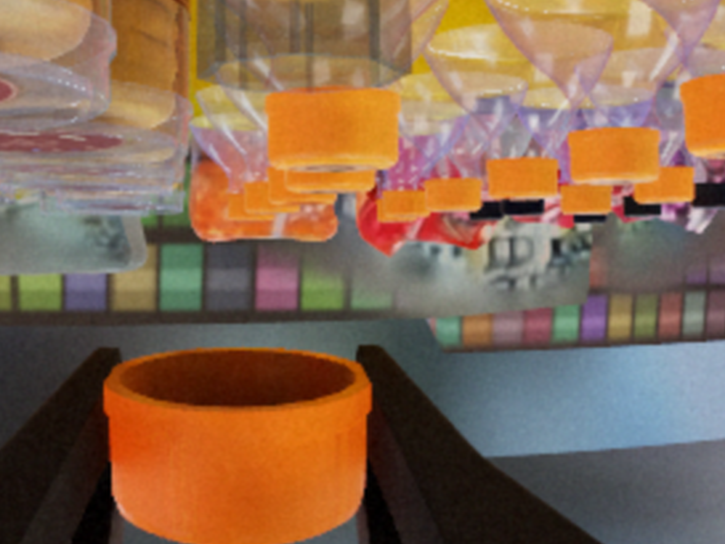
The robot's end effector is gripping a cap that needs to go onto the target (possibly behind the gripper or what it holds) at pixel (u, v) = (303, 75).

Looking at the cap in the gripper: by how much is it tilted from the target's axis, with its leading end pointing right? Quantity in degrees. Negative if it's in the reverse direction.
0
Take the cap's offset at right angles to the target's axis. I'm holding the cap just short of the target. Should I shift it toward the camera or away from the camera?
I should shift it away from the camera.
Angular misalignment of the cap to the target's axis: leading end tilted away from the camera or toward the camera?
toward
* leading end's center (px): (237, 375)
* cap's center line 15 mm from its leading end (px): (238, 494)
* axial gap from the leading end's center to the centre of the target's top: 35.8 mm
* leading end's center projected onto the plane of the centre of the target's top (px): (236, 71)
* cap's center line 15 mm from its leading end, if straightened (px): (237, 498)
